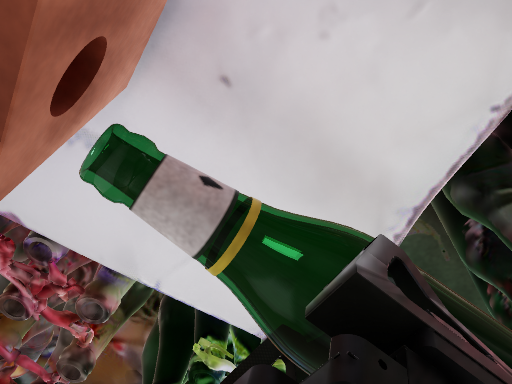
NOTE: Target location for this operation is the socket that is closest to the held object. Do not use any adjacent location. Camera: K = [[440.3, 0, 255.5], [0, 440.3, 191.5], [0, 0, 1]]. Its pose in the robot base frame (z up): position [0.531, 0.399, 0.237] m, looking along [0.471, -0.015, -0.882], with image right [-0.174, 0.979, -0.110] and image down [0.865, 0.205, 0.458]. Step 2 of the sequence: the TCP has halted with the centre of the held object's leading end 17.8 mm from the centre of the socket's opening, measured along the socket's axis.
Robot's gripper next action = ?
Move the held object 1.9 cm toward the top of the picture and 0.9 cm to the near side. Then guide it straight in.

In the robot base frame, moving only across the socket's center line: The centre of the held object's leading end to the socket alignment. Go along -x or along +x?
-x

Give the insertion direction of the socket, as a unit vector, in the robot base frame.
[-0.41, -0.91, 0.00]

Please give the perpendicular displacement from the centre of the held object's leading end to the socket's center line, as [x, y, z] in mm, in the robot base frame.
[-19.5, 8.7, -1.7]

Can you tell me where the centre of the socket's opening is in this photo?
(79, 77)

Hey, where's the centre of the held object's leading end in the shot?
(97, 149)

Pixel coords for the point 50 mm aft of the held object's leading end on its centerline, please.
(204, 216)

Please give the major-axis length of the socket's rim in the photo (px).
95 px

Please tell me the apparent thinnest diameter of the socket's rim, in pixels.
28 px

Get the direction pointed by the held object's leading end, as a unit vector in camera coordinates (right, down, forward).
[-0.82, -0.54, -0.18]

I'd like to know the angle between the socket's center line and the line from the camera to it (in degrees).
75 degrees

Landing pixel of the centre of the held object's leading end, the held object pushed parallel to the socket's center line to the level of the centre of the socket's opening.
(56, 123)

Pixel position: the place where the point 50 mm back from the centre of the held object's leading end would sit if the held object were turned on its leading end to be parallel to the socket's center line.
(204, 216)

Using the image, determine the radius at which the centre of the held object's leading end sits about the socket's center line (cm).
2.1 cm
